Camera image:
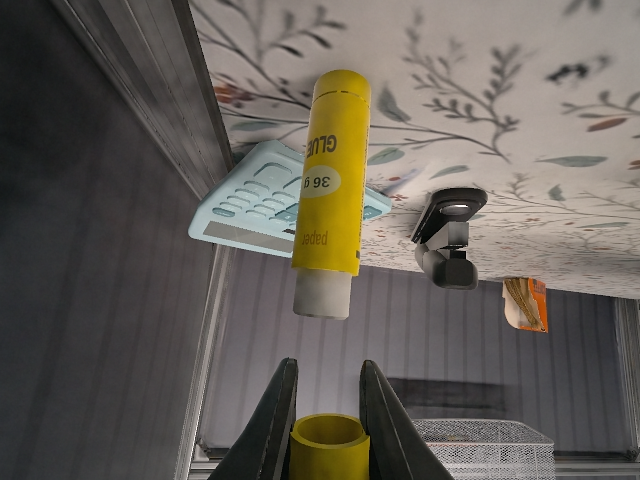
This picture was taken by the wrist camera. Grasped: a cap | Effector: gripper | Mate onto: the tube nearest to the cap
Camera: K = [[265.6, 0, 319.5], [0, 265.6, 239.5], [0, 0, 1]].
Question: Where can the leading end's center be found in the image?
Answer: (330, 428)
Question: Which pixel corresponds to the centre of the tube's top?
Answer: (320, 316)
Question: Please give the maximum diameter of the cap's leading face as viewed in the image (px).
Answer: 81
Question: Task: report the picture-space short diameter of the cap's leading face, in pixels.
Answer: 36
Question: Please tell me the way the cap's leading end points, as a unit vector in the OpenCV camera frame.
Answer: [0.00, -0.97, 0.25]
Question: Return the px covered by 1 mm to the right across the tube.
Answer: 2.9
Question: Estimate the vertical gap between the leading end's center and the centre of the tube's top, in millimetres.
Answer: 34.2
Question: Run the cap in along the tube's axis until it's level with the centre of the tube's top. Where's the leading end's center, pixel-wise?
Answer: (339, 318)
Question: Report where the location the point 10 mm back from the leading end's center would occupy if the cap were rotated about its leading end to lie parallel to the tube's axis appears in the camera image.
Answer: (327, 464)
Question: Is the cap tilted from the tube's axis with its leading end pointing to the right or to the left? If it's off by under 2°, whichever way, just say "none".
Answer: Left
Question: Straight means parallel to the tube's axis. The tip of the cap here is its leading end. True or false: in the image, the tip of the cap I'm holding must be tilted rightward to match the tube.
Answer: True
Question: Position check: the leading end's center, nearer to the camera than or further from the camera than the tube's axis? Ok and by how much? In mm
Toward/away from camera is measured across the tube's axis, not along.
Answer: Can't tell exactly from this view: somewhere between 8.0 mm nearer and 10.0 mm further. A closer look or another angle would help.
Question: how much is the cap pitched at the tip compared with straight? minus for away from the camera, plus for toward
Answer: -2°
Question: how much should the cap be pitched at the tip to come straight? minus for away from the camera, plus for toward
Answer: +2°
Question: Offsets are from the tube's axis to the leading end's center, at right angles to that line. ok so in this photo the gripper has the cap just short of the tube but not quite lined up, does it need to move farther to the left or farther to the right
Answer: farther to the left
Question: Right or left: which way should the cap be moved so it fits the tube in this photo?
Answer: left
